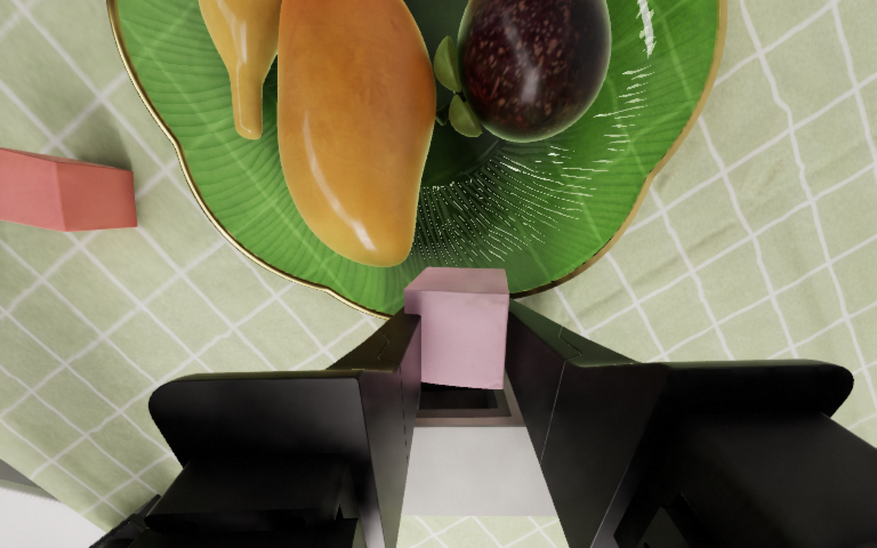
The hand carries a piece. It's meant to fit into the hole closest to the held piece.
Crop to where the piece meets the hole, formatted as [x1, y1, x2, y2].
[260, 218, 590, 548]
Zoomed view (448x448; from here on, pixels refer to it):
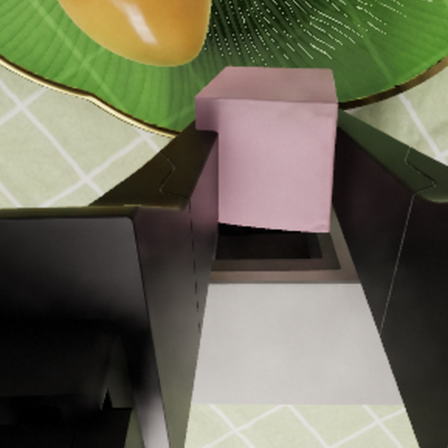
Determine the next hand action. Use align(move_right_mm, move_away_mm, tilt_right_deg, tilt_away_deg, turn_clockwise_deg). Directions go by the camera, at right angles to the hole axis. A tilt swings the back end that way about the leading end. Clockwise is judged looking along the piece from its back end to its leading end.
align(-2.9, 11.8, -1, 0, -11)
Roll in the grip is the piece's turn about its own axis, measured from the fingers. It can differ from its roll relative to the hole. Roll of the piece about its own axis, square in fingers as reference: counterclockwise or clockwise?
clockwise
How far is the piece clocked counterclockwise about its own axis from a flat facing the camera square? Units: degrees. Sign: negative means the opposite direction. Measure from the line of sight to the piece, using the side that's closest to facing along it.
-8
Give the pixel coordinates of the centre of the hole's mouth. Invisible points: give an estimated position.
(262, 220)
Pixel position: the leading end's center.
(270, 191)
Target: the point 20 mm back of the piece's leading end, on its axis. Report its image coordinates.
(270, 128)
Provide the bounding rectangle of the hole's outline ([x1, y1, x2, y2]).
[204, 191, 323, 259]
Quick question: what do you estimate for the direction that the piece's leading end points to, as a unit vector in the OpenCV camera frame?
[0.02, 0.97, 0.24]
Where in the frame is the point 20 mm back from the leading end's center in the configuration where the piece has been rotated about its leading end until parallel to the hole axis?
(270, 128)
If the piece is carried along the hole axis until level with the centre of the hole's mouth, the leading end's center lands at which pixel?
(271, 244)
